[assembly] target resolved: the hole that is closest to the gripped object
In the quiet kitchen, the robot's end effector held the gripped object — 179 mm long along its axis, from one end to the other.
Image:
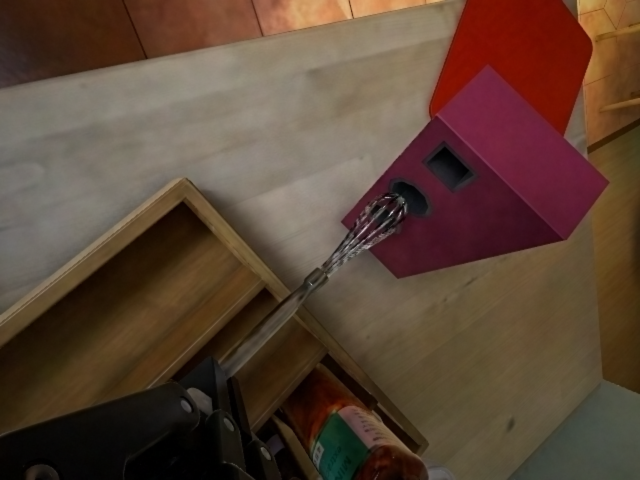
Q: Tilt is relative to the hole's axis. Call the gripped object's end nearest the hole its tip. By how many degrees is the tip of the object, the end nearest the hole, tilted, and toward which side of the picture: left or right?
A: 2° to the right
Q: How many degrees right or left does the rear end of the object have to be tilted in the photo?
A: 2° right.
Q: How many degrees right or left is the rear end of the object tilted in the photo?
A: 2° left.
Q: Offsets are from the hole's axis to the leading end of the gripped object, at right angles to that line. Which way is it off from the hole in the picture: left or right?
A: Left
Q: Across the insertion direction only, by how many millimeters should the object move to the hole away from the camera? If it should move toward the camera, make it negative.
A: -1.7 mm
